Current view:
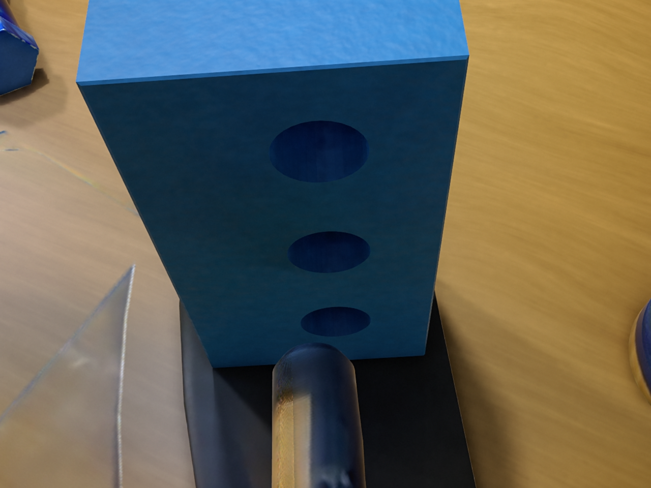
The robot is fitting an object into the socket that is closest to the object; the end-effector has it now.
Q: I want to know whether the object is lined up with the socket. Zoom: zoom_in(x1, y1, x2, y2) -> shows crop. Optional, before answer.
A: zoom_in(40, 98, 430, 488)
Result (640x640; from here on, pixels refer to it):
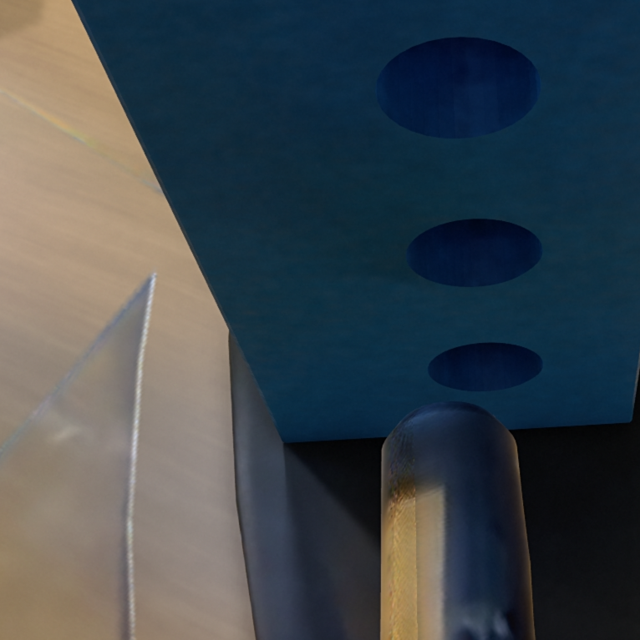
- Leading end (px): (448, 432)
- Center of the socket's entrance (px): (474, 254)
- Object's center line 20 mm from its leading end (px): (453, 543)
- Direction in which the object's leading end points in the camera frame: [-0.04, -0.69, 0.73]
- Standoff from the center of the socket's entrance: 30.0 mm
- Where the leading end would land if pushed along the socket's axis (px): (442, 265)

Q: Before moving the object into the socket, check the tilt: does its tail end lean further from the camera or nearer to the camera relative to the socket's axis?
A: Nearer

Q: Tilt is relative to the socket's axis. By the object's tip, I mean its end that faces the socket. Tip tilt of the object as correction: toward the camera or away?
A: As correction, the tip should be tilted 15.8° toward the camera.

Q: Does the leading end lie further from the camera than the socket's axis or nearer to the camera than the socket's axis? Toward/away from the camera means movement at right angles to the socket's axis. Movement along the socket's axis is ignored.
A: Further
